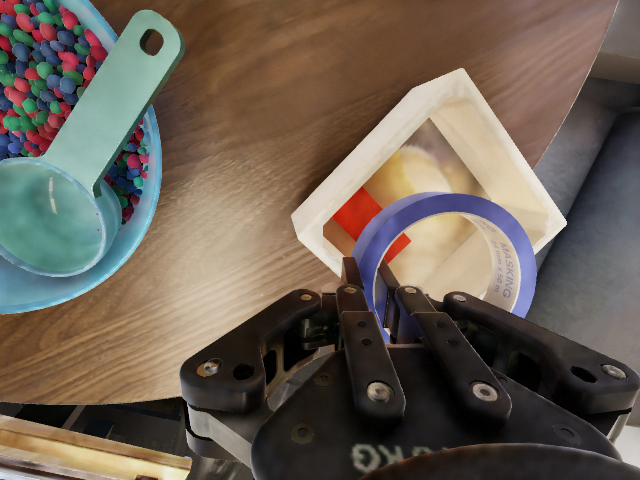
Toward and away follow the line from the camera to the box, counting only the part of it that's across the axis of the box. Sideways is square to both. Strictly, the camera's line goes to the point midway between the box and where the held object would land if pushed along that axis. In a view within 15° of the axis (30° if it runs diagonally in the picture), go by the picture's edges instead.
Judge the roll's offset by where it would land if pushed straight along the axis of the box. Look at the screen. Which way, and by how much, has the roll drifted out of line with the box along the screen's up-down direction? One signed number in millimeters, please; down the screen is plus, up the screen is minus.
+26.7 mm
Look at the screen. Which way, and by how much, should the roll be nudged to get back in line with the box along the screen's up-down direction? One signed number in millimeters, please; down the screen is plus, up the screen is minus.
-26.7 mm
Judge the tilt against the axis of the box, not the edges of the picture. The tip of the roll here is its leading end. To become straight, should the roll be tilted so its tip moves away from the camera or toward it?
It should be tilted so its tip moves toward the camera.
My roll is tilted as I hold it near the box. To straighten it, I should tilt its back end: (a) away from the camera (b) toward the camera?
a
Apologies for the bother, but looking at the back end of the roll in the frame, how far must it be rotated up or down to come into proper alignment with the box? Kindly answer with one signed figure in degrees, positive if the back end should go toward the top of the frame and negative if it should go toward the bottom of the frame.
-1.6°
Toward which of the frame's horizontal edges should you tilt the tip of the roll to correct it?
Toward the top edge
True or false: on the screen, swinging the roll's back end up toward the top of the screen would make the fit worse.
True
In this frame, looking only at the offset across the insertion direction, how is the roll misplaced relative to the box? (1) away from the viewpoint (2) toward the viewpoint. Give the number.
2
